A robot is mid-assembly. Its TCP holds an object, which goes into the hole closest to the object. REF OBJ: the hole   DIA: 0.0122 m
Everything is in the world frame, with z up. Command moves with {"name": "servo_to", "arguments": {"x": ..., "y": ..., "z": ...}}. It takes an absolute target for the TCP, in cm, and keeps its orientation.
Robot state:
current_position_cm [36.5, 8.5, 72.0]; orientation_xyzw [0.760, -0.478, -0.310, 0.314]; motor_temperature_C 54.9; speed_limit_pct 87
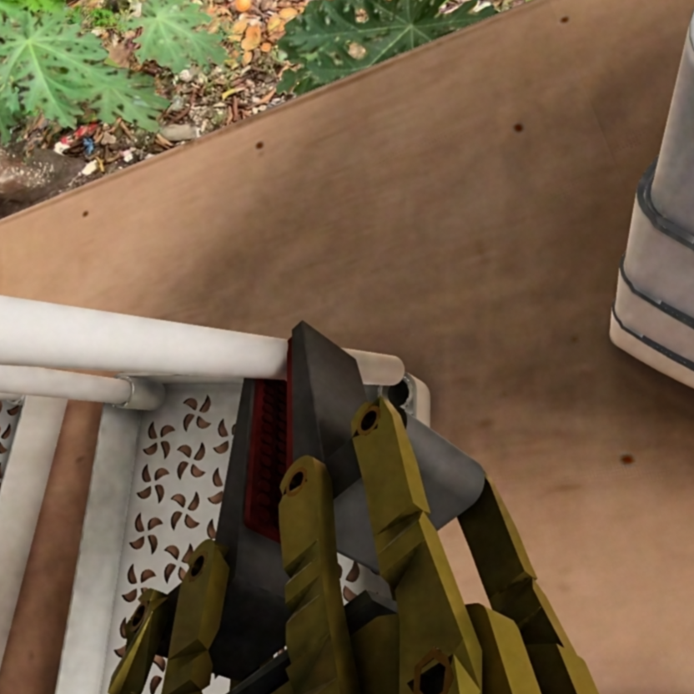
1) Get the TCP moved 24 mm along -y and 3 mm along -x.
{"name": "servo_to", "arguments": {"x": 36.2, "y": 6.1, "z": 72.0}}
